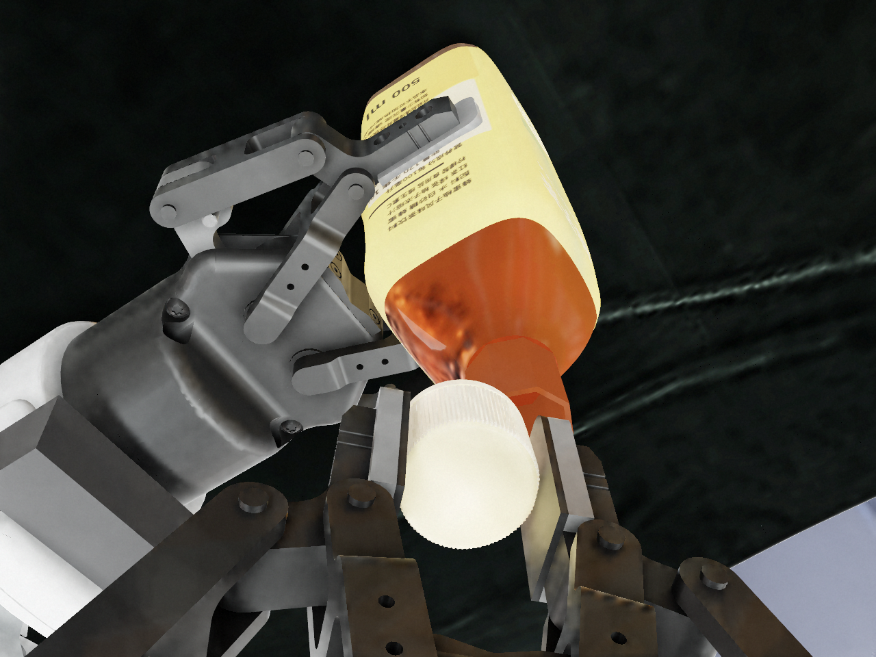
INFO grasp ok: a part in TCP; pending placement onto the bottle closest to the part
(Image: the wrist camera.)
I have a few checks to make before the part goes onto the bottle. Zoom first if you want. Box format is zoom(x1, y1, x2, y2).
zoom(250, 200, 690, 640)
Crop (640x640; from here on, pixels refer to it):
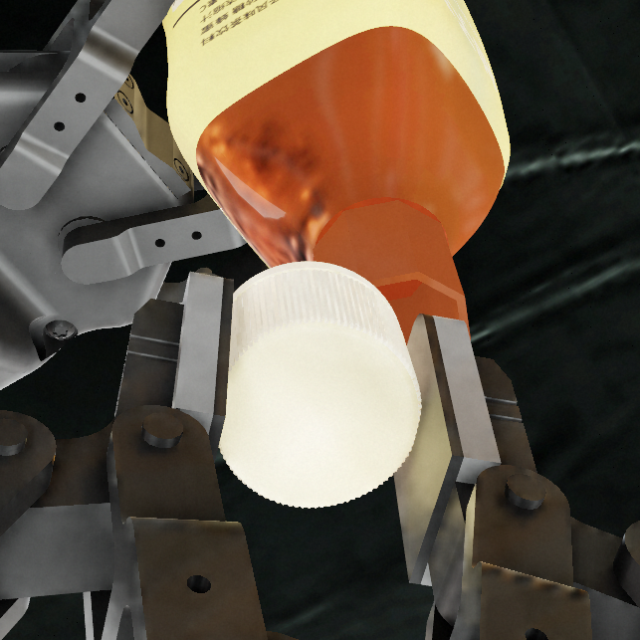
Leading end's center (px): (307, 350)

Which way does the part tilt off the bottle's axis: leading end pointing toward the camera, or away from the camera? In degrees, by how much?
Away, 17°

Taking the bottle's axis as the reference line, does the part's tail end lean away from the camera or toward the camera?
Toward
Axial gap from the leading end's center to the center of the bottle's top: 4.7 mm
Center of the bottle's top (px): (399, 332)
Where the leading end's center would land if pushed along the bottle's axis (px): (304, 332)
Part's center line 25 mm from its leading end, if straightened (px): (326, 460)

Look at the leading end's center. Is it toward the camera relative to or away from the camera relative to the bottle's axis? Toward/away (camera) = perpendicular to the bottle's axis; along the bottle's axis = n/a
Toward

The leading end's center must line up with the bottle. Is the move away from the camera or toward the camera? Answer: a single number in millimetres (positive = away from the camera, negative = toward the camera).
4.1
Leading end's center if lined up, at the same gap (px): (404, 350)
